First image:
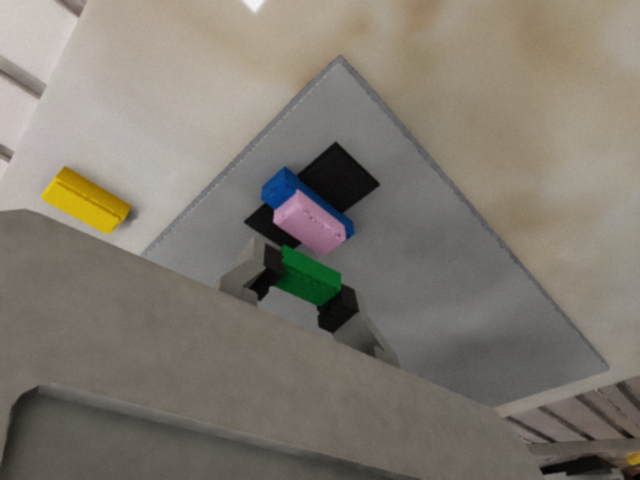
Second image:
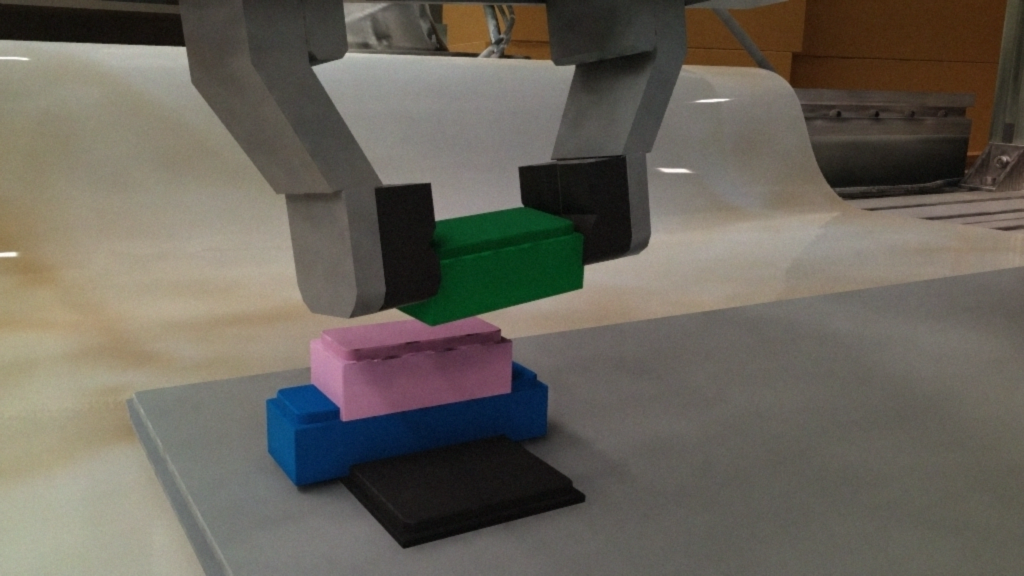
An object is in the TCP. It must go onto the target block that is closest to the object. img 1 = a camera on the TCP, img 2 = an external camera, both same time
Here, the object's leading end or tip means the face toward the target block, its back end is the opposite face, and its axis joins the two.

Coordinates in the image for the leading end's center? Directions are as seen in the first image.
(303, 268)

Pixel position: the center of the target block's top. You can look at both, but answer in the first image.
(311, 234)

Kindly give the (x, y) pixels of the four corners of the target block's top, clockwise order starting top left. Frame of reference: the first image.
(275, 225), (298, 207), (343, 242), (322, 257)

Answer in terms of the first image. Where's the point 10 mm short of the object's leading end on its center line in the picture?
(302, 285)

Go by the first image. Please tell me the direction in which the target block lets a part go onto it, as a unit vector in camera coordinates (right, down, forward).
[-0.05, -0.70, 0.71]

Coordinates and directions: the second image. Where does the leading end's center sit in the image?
(481, 292)

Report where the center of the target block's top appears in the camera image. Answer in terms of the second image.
(412, 329)

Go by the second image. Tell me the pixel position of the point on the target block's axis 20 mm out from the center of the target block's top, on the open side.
(412, 217)

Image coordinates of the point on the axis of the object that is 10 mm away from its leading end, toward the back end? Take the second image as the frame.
(483, 234)

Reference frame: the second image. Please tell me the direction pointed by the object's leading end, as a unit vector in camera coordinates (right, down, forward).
[-0.04, 0.95, 0.32]

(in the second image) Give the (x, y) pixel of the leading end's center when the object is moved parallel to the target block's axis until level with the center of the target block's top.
(481, 342)

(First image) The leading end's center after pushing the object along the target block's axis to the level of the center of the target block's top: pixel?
(303, 254)

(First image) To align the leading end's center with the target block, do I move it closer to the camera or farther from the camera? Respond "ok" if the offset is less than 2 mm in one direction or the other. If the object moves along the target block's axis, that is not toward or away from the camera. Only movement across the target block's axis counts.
Closer

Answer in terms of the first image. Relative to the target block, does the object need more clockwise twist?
Yes.

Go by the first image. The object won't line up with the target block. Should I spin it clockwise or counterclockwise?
Spin it 10° clockwise.

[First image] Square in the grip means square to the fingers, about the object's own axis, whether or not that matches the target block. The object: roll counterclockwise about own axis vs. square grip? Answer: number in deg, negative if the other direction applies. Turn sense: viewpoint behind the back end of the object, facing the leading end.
1

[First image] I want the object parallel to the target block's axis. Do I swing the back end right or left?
Right

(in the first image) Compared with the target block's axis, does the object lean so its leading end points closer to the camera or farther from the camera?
Closer

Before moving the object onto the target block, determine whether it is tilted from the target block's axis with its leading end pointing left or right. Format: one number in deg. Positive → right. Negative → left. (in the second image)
0

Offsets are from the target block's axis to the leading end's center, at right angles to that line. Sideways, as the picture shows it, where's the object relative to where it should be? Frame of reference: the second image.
Too far right

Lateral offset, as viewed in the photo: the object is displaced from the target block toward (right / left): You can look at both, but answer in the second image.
Right
